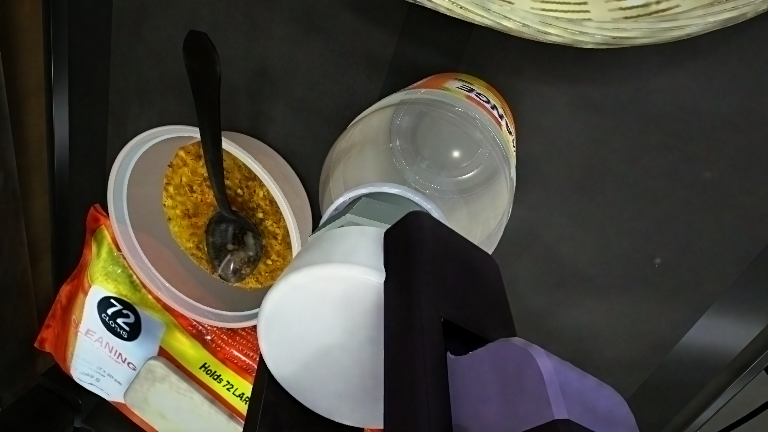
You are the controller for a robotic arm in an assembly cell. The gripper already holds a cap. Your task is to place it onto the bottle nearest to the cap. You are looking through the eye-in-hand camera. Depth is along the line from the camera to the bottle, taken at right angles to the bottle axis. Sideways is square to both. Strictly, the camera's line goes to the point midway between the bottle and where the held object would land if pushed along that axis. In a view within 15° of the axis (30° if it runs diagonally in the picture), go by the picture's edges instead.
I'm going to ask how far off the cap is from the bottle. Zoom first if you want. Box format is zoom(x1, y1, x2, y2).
zoom(220, 100, 520, 400)
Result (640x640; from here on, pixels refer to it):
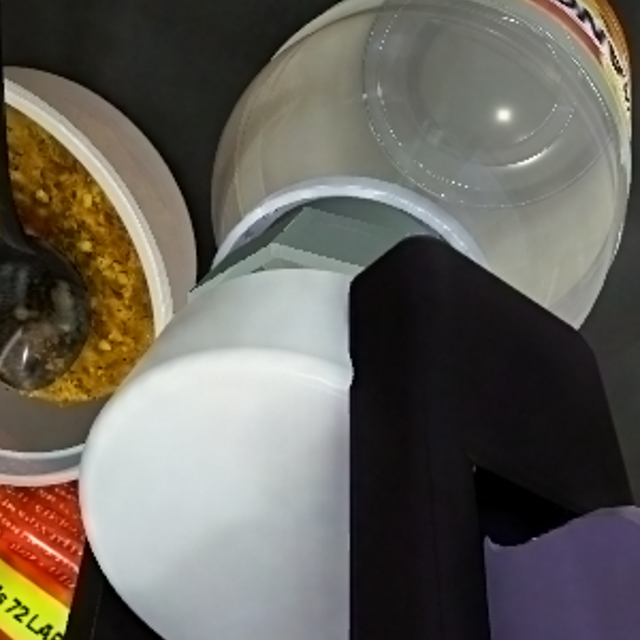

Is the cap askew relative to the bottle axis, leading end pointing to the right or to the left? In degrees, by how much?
left, 3°
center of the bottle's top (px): (306, 378)
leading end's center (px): (321, 439)
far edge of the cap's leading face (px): (250, 557)
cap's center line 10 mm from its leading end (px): (289, 513)
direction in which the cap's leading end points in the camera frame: [0.23, -0.41, 0.88]
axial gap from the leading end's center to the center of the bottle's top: 9.3 mm
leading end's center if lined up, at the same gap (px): (273, 430)
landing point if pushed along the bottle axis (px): (350, 385)
